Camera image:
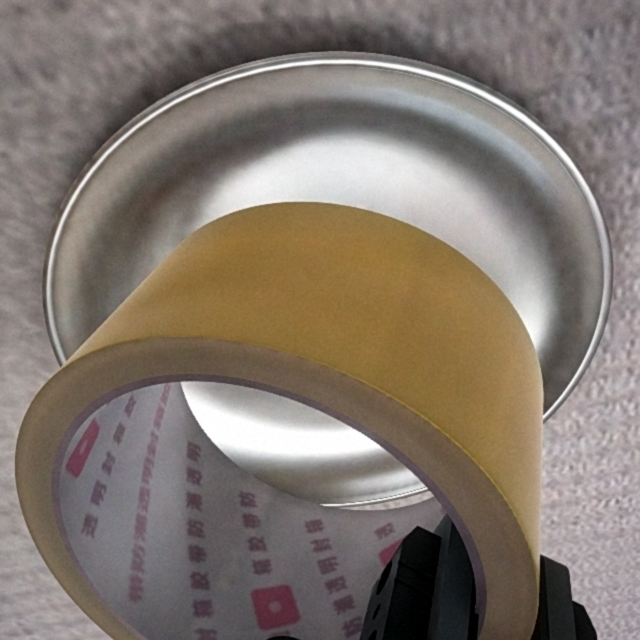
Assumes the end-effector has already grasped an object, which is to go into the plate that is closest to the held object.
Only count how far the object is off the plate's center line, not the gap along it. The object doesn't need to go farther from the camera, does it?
Yes, it does.
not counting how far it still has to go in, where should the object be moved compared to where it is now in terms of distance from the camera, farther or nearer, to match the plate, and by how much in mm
farther, 1.2 mm
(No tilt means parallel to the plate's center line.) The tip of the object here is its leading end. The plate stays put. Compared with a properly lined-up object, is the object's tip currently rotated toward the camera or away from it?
The tip is rotated 8° away from the camera.
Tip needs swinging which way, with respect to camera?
Toward the camera.
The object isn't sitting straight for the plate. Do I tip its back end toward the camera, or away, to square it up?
Away
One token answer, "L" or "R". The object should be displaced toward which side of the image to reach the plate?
R
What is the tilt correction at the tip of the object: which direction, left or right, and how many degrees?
Left, 16°
